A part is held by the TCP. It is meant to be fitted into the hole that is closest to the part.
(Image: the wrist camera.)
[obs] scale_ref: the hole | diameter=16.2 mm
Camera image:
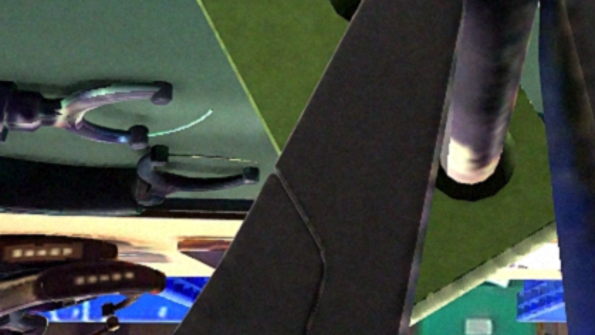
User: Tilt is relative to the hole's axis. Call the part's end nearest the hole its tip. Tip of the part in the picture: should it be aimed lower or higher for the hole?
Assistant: higher
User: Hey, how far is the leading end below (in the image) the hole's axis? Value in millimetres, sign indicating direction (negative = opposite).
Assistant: 3
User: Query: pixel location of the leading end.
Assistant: (469, 158)
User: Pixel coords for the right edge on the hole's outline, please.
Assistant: (517, 158)
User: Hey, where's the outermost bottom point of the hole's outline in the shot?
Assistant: (468, 201)
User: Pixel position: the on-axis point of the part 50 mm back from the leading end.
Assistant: (494, 12)
